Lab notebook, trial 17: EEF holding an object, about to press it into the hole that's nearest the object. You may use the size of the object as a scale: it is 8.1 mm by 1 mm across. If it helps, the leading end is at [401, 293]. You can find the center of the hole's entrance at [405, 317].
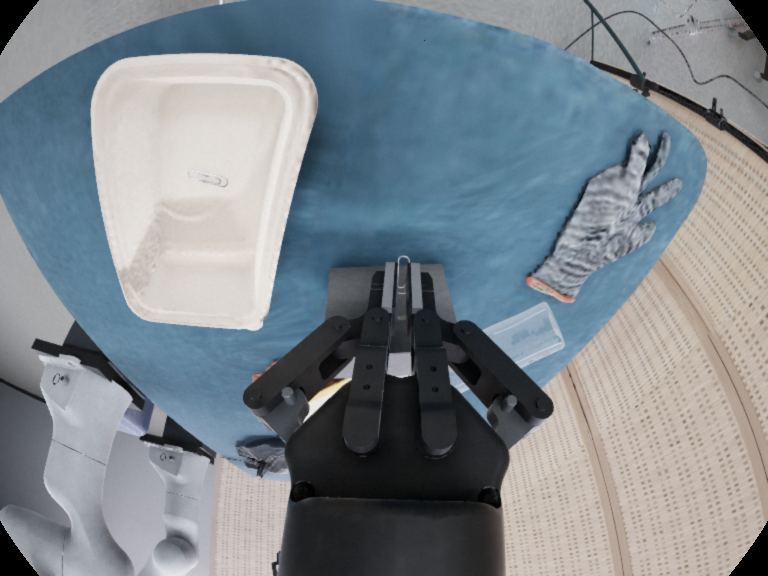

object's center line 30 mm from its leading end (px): [403, 255]
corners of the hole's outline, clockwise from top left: [397, 316], [413, 315], [413, 319], [398, 320]
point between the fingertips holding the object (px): [402, 282]
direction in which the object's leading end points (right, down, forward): [0.00, 0.72, 0.69]
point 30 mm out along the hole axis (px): [408, 286]
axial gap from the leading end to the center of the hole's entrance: 21.3 mm
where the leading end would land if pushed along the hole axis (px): [399, 315]
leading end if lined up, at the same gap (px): [407, 296]
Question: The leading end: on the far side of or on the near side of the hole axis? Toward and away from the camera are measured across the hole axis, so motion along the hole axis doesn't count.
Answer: far side
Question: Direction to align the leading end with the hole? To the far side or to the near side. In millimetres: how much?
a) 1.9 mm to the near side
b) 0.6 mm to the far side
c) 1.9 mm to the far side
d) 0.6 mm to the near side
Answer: a
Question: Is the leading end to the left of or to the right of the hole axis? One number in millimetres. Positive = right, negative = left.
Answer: -3.9
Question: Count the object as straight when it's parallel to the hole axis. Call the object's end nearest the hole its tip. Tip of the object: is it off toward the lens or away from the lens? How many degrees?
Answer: Toward the lens, 3°
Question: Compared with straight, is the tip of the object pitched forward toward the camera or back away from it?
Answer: The tip is pitched forward toward the camera.
